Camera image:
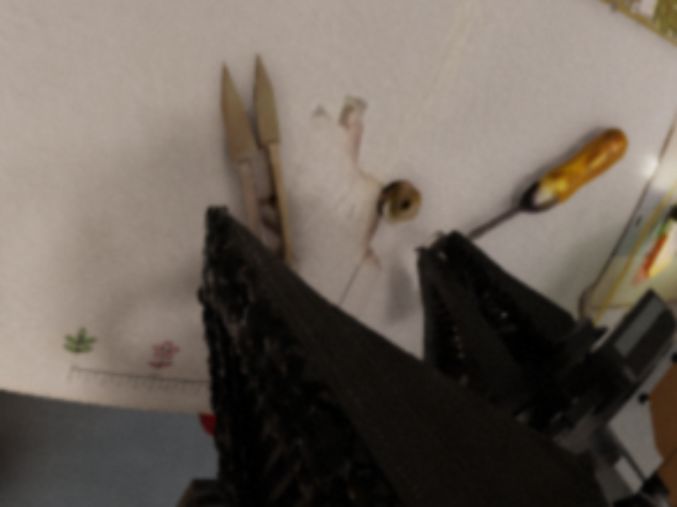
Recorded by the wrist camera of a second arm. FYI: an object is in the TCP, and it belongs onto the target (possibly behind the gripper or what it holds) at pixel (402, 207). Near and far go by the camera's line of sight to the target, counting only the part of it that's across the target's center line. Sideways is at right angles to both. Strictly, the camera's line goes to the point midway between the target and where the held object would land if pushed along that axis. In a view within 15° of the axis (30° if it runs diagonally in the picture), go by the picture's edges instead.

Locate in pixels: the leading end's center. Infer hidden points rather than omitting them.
x=431, y=243

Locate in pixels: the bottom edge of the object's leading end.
x=419, y=256

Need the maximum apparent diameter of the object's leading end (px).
34

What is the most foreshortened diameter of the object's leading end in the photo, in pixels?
12

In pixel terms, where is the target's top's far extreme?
x=413, y=219

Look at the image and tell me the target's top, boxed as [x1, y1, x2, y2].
[383, 187, 421, 226]

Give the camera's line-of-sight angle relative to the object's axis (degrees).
68

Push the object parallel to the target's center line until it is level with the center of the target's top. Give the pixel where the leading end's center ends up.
x=409, y=217

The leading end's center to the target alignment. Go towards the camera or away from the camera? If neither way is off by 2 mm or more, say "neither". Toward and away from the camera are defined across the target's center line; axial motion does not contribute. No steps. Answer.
towards

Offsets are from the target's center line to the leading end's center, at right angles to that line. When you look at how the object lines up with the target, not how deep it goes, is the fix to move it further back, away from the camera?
No

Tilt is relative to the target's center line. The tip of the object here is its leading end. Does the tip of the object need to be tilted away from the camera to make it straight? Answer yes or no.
yes
